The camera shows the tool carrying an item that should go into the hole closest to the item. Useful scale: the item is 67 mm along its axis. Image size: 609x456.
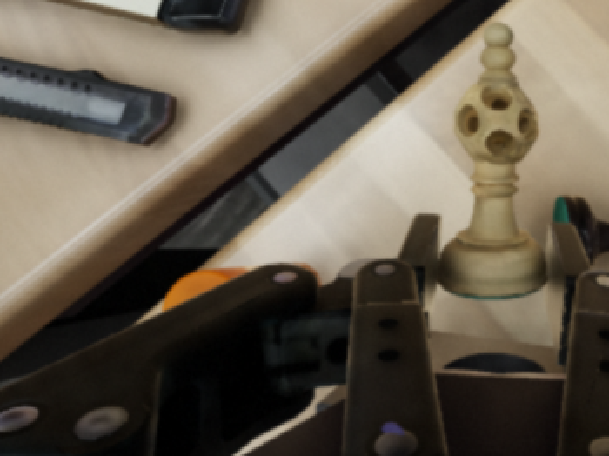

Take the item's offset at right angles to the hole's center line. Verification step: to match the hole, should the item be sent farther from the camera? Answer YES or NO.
YES

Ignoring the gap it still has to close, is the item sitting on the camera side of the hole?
Yes
